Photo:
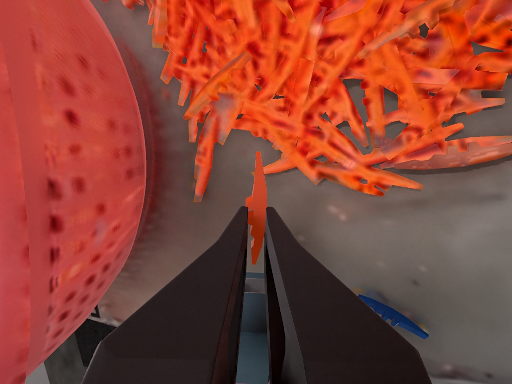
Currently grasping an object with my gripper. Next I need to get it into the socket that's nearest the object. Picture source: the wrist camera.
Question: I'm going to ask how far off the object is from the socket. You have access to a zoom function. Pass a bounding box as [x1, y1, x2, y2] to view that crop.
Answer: [170, 190, 320, 340]
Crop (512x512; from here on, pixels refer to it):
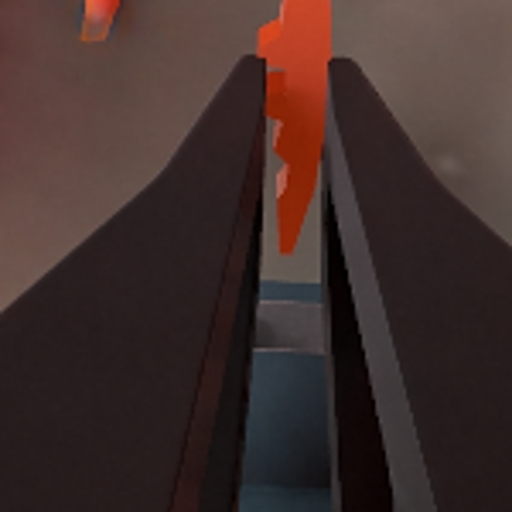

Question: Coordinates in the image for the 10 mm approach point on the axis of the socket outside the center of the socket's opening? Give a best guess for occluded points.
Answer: (286, 276)

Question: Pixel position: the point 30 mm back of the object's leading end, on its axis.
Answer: (299, 27)

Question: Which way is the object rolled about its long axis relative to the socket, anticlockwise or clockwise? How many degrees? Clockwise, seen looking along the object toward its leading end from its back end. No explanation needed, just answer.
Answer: anticlockwise, 1.7°

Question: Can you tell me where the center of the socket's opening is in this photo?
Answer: (283, 325)

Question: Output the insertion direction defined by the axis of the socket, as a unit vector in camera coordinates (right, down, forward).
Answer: [-0.04, 0.84, 0.54]

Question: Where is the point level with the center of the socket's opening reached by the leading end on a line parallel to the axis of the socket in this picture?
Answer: (280, 337)

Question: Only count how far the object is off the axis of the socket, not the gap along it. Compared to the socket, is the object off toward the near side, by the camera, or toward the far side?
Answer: Toward the near side, 2 mm.

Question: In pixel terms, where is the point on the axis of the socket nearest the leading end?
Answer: (289, 230)

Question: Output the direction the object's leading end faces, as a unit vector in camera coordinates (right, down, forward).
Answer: [-0.06, 0.91, 0.40]

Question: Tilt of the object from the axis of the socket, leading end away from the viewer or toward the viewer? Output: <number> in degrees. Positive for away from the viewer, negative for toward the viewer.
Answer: -9.1

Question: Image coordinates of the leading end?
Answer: (286, 241)

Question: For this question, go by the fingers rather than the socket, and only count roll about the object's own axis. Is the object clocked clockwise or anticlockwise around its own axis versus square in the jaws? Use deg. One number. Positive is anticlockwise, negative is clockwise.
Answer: +0.6
